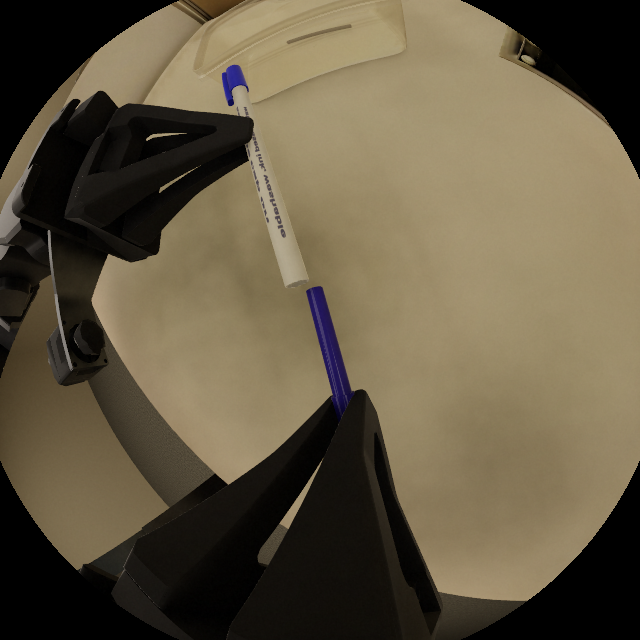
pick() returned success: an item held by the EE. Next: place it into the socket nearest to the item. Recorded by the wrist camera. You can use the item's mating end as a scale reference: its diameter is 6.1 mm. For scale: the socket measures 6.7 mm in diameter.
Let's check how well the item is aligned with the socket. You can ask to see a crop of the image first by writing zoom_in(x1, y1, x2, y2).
zoom_in(220, 250, 360, 390)
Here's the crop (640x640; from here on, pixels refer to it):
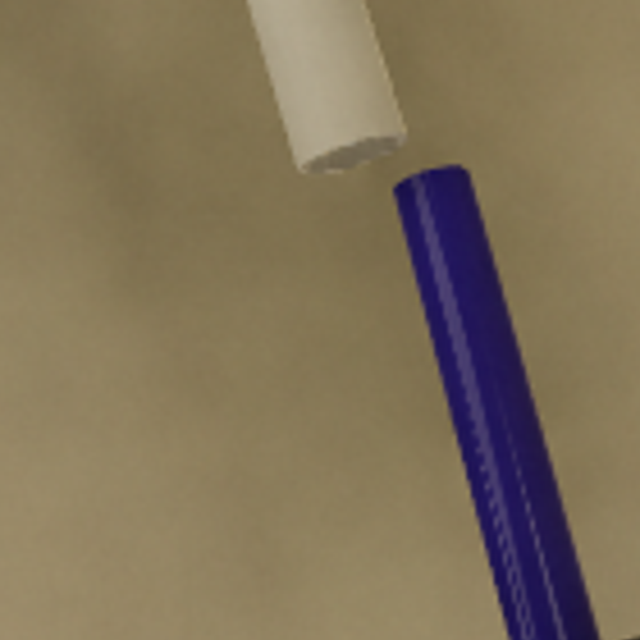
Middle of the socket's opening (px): (353, 154)
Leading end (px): (431, 181)
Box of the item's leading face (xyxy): [392, 165, 469, 197]
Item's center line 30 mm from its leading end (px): (537, 573)
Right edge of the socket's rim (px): (399, 140)
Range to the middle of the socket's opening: 7.9 cm
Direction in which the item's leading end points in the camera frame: [-0.25, -0.95, 0.19]
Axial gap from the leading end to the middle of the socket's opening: 2.8 mm
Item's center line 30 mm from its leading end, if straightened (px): (554, 560)
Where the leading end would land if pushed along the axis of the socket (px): (420, 147)
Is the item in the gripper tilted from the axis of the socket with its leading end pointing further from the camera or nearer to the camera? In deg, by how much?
Further, 8°
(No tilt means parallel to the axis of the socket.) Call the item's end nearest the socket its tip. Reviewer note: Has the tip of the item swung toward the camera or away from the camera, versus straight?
The tip has swung 8° away from the camera.
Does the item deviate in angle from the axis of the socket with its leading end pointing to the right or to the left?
Right
